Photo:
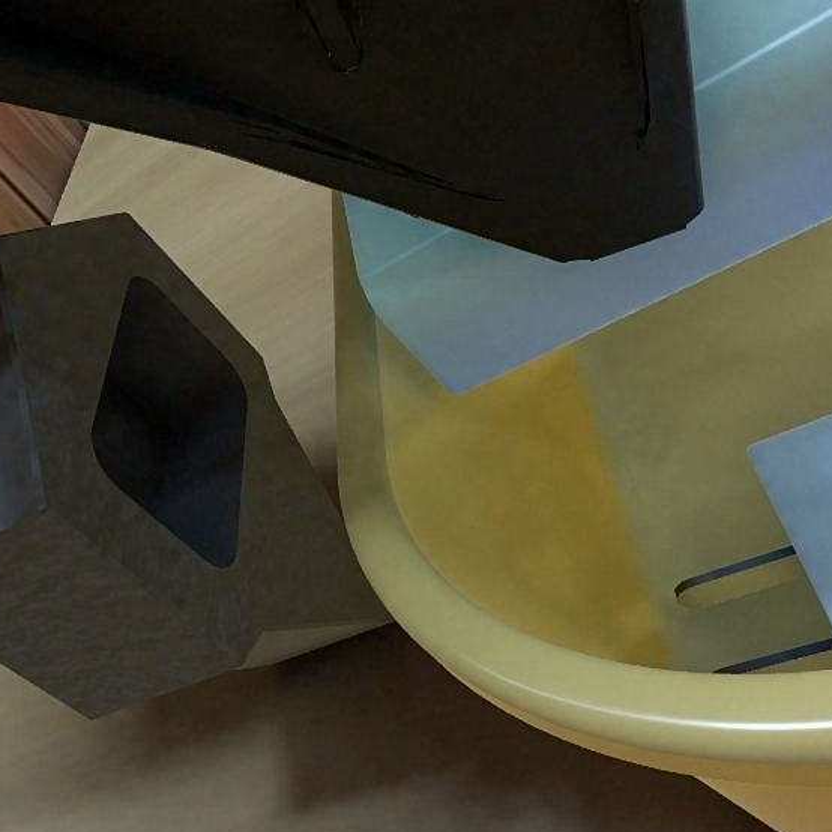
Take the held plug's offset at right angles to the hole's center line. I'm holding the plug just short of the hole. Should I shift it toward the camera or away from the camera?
I should shift it away from the camera.
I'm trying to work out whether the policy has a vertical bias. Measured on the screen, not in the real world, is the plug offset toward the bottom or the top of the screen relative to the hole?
Top
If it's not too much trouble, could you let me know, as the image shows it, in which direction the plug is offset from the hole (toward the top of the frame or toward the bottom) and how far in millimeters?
Toward the top of the frame, 4.8 mm
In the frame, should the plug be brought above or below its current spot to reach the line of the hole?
Below
